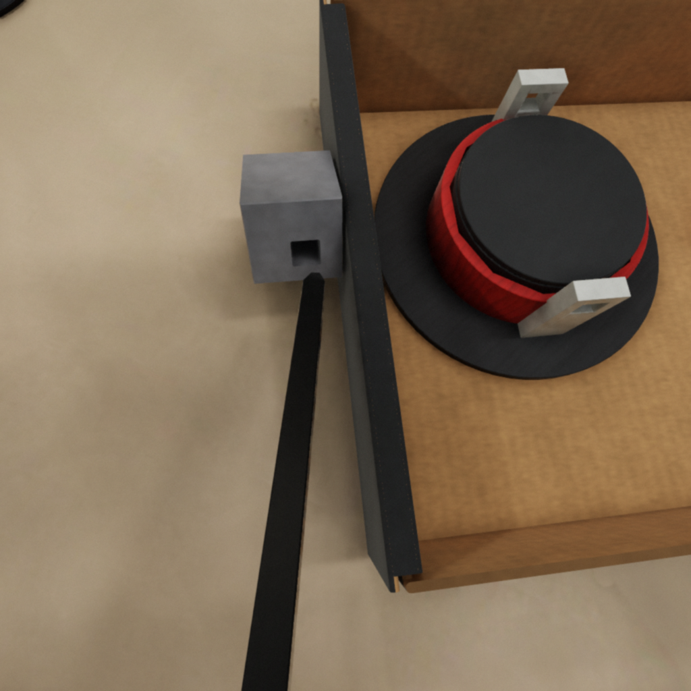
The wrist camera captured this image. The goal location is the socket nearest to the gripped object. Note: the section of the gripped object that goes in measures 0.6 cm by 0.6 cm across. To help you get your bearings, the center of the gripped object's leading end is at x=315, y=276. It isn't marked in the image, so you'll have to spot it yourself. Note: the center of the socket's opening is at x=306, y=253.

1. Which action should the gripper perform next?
Swing the gripped object's tail end 8 degrees right and 2 degrees farther from the camera, pivoting on its leading end. Move the gripped object 2 mm left and 2 mm farther from the camera. Then push it straight in.
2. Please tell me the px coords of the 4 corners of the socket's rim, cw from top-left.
x=290, y=241, x=319, y=239, x=321, y=264, x=292, y=266
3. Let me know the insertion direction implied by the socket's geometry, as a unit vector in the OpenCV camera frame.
[-0.13, -0.70, 0.71]
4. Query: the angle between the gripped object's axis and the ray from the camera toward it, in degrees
35
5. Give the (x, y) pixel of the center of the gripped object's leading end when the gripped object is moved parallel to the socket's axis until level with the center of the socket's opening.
x=311, y=247
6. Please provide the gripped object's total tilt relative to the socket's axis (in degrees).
9
